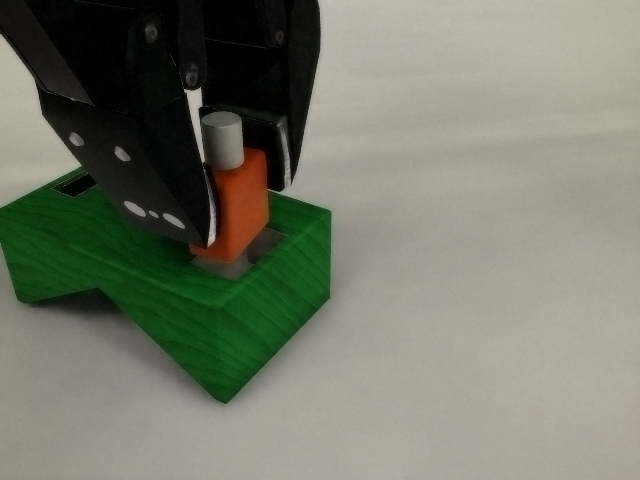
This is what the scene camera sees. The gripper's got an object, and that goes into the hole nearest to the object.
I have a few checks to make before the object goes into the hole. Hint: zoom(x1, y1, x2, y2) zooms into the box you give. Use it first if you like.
zoom(50, 50, 350, 350)
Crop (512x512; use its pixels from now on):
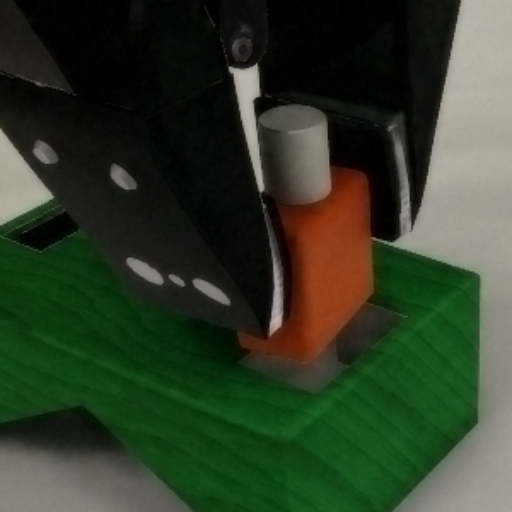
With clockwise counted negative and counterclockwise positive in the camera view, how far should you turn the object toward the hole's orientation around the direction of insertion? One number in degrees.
-10°
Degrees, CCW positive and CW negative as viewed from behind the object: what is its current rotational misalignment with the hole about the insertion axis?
10°
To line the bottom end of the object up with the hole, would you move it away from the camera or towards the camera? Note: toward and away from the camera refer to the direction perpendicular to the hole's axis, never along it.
Away
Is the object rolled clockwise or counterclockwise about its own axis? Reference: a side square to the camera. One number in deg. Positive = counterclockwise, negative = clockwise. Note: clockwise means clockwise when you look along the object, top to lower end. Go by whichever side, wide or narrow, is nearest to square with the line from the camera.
-30
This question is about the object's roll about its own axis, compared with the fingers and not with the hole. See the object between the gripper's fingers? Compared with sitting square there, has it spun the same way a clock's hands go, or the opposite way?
It has spun the opposite way to a clock's hands, by 10°.
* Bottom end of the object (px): (308, 324)
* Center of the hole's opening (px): (324, 335)
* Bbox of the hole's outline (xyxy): [233, 285, 410, 391]
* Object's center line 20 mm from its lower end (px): (299, 214)
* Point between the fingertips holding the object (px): (279, 260)
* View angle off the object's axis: 57°
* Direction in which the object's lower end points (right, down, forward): [0.00, 0.84, 0.55]
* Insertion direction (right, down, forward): [-0.01, 0.83, 0.55]
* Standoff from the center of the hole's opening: 4.1 mm
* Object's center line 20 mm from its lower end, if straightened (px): (300, 215)
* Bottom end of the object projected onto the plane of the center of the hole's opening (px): (310, 344)
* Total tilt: 0°
